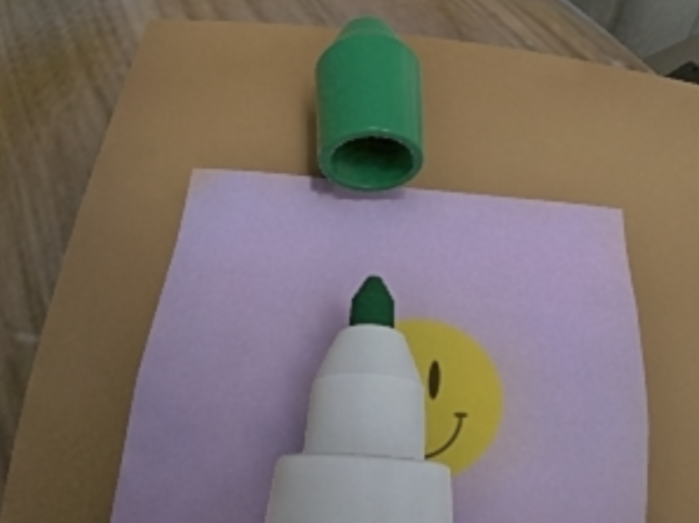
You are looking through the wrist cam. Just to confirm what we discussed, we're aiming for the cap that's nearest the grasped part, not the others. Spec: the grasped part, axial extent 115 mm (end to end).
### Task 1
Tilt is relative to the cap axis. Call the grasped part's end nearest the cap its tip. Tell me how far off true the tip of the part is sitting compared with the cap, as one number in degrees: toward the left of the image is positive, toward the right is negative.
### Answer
-4°
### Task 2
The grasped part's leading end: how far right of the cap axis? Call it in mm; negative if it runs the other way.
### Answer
-0.1
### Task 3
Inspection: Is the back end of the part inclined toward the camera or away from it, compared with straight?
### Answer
The back end is inclined 3° toward the camera.
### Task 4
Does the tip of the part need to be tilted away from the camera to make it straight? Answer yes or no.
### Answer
no
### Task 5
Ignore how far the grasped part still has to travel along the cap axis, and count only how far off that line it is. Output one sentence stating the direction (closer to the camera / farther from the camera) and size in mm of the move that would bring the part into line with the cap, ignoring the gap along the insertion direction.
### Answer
Move it 9.1 mm farther from the camera.
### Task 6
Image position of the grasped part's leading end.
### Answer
(374, 277)
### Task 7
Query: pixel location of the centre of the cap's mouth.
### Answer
(371, 163)
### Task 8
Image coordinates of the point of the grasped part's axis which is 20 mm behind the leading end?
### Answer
(364, 455)
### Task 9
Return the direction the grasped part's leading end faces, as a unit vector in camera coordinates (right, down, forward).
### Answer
[0.07, -0.83, 0.56]
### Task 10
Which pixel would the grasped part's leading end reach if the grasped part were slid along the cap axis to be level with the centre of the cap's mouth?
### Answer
(369, 124)
